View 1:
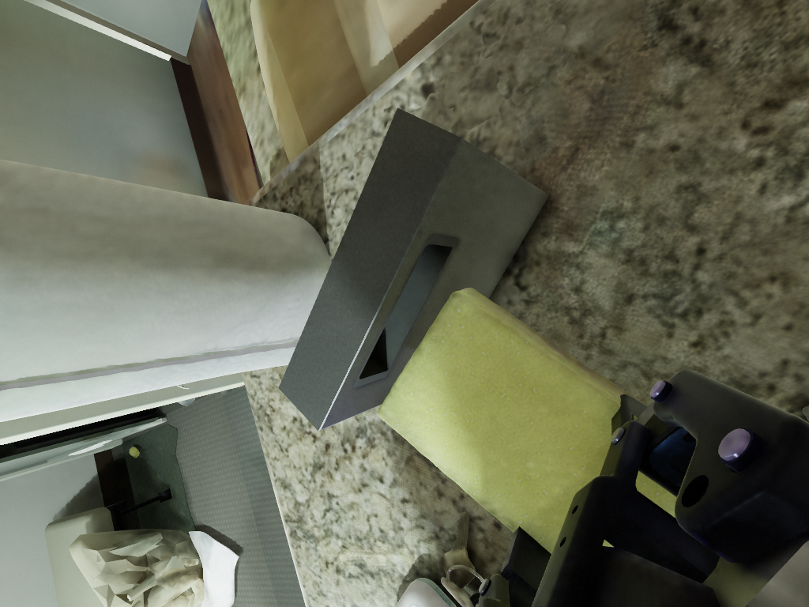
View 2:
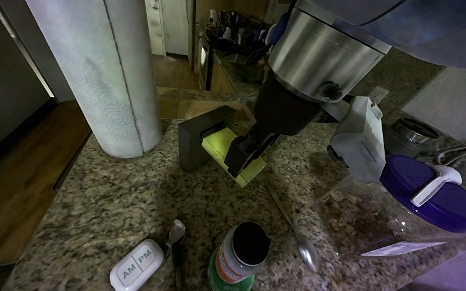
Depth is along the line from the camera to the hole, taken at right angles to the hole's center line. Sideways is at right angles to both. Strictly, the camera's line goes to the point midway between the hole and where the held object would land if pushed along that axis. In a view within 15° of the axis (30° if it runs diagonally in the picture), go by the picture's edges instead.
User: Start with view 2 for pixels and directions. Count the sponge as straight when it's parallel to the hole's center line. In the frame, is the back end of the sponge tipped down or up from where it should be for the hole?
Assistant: down
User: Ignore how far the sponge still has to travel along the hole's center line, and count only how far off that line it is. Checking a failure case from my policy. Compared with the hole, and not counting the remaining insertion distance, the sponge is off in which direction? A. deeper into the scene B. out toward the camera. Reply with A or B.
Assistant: B
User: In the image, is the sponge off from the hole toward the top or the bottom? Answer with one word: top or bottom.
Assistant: bottom
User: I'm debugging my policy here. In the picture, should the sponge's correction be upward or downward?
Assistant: Upward
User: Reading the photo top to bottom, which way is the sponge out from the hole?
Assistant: Toward the bottom
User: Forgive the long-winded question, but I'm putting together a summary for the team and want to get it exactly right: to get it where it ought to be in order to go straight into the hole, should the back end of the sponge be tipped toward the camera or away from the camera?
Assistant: Toward
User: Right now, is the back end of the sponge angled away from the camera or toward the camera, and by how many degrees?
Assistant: Away from the camera, 4 degrees
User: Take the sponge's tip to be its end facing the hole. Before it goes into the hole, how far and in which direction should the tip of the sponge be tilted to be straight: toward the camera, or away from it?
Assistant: 4° away from the camera
